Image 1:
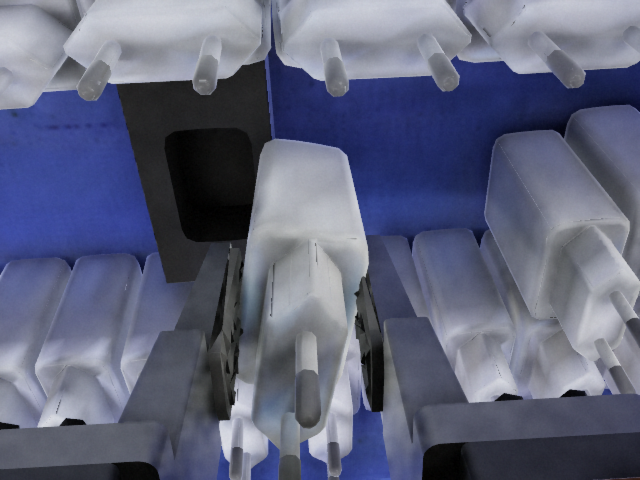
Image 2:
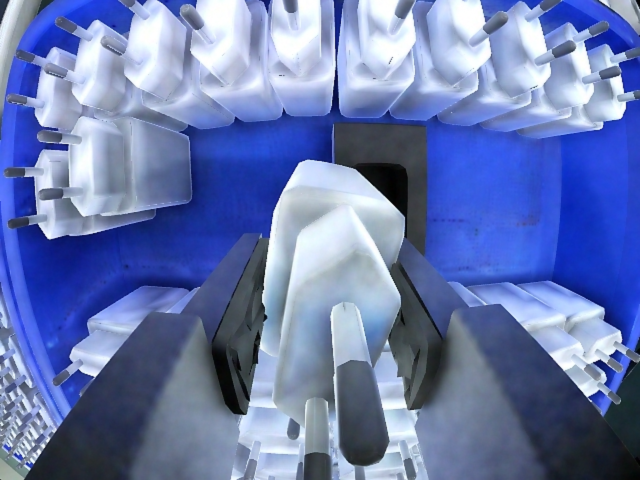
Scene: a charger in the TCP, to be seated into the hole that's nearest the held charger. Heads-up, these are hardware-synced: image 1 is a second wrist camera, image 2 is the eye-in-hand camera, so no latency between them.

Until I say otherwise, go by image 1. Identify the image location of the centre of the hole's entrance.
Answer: [215, 188]
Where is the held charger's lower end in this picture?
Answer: [296, 206]
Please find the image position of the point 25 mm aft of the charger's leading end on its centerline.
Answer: [296, 249]
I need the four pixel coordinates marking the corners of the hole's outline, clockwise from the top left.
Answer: [160, 131], [249, 126], [262, 238], [184, 243]
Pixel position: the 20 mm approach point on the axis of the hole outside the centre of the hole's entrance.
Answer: [209, 228]
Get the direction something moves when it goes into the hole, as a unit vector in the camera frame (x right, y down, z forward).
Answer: [-0.07, -0.62, 0.78]
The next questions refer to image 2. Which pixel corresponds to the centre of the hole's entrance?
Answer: [378, 211]
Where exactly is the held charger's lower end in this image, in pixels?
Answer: [320, 215]
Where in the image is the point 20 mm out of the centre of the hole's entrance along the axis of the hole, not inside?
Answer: [389, 216]
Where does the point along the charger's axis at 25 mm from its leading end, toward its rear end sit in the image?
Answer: [322, 240]
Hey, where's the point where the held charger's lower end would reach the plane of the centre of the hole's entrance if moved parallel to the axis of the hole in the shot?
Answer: [321, 212]
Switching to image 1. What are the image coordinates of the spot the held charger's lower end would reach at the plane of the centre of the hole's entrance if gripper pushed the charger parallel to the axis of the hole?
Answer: [294, 182]
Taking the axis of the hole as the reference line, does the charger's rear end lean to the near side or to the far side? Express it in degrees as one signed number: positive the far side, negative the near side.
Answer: -10
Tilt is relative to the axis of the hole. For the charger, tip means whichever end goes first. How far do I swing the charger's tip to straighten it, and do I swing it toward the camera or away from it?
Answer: 10°, toward the camera
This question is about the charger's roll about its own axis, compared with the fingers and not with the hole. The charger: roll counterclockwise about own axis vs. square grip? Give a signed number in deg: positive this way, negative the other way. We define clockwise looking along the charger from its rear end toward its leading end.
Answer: -12
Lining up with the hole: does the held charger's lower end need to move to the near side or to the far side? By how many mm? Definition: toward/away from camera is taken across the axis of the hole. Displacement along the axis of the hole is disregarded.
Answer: 4 mm to the far side
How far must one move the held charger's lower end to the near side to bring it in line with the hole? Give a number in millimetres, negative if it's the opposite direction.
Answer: -4
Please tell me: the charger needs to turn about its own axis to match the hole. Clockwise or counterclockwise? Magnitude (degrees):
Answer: 12° counterclockwise
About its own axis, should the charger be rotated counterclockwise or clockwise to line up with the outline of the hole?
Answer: counterclockwise
